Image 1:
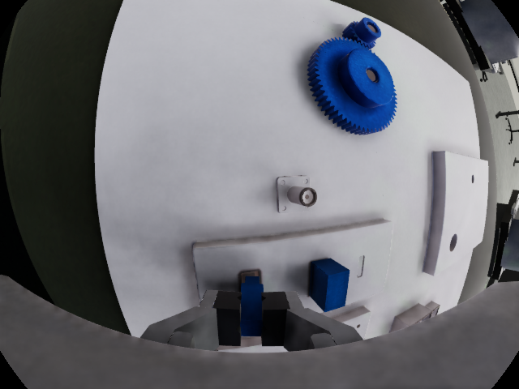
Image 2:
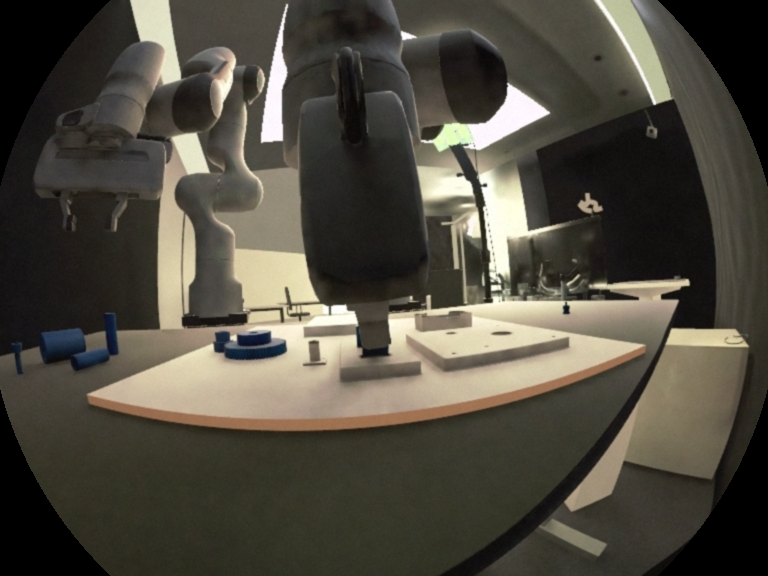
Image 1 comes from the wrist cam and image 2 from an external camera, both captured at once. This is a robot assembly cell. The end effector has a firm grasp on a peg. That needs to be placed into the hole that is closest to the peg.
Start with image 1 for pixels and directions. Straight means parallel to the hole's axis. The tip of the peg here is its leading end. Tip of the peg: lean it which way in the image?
Left
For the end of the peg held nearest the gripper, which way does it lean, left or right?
left
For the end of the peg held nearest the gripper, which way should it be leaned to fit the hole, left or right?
right
